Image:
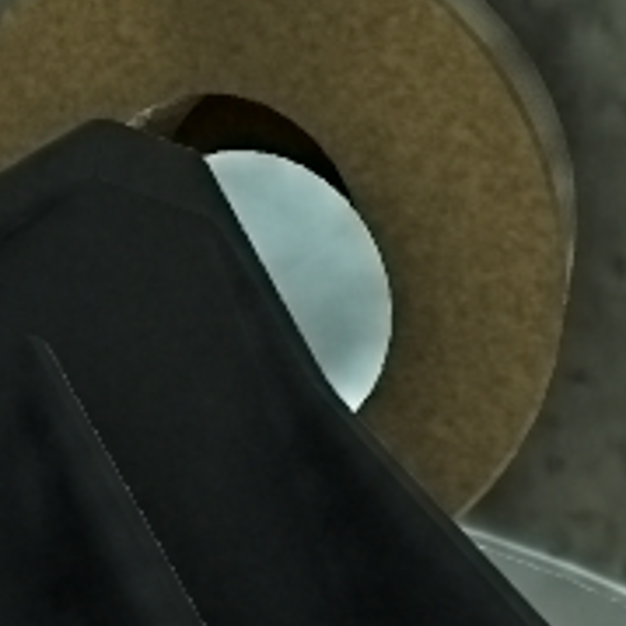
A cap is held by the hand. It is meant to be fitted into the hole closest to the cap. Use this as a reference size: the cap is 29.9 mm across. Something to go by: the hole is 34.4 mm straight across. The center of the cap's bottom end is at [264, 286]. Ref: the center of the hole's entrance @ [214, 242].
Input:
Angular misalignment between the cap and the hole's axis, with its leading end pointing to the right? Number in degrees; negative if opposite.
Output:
10

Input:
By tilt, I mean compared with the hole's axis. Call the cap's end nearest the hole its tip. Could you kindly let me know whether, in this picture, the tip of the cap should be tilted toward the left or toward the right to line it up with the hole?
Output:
The tip should be tilted toward the left.

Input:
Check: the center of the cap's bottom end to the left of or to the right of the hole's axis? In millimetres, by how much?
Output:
right, 8.7 mm

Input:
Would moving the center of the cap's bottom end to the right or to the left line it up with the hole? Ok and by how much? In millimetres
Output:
left, 8.7 mm

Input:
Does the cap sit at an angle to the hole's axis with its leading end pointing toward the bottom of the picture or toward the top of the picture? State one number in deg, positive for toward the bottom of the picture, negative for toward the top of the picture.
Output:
-4
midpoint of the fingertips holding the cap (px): [38, 260]
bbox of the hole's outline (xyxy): [80, 93, 360, 393]
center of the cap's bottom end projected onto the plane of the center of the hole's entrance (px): [287, 266]
